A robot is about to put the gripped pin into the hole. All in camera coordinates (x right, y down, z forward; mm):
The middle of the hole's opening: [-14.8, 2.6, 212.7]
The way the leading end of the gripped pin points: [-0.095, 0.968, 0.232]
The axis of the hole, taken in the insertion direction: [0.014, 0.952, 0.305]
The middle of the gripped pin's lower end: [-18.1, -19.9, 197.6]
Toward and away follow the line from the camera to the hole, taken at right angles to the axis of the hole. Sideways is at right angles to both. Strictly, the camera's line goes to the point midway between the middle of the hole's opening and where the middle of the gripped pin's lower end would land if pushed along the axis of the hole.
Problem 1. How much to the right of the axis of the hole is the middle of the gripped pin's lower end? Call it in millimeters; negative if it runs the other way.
-4
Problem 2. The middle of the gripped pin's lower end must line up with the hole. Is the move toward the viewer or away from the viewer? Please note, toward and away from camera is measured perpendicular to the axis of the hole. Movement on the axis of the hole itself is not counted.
Away
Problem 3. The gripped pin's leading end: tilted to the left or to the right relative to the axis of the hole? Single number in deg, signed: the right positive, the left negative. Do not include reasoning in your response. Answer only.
-7
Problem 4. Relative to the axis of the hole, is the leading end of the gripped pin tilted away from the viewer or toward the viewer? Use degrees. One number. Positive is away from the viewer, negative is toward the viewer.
-4
